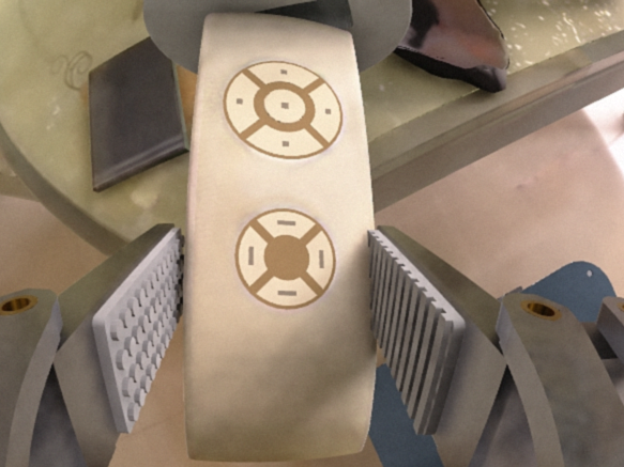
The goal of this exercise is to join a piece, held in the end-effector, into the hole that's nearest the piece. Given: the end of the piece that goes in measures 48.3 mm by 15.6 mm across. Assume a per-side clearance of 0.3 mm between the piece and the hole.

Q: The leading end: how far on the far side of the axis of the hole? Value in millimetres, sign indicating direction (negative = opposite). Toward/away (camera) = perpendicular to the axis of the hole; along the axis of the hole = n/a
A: 0
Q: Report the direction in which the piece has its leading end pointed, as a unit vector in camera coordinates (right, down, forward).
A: [0.01, -1.00, 0.06]
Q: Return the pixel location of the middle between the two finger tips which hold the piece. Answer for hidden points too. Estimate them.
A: (275, 266)
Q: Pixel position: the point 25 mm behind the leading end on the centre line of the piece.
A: (278, 84)
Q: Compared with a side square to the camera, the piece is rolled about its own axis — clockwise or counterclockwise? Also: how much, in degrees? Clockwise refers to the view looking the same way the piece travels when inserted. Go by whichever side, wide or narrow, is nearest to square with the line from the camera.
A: 12° clockwise
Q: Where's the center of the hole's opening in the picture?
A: (278, 23)
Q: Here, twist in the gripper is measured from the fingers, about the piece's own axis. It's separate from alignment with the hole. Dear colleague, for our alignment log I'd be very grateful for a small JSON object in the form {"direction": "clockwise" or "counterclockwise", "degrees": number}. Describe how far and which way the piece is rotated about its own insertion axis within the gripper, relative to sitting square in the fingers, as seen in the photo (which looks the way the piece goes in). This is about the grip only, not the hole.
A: {"direction": "clockwise", "degrees": 10}
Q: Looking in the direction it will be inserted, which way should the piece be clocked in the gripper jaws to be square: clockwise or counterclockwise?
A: Counterclockwise
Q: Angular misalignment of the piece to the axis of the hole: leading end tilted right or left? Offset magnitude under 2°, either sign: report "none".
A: none
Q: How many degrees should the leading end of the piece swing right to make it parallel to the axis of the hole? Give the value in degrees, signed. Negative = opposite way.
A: -1
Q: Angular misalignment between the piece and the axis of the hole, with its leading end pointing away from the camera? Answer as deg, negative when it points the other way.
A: 2
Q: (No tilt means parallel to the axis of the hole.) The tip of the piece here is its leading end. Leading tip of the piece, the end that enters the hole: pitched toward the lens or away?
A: Away
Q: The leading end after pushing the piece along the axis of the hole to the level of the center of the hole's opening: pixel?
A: (277, 23)
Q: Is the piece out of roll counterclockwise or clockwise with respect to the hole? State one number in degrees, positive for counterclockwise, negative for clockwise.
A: -28
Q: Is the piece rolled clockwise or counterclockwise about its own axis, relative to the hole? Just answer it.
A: Clockwise
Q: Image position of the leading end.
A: (277, 27)
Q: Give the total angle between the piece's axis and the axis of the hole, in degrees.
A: 2
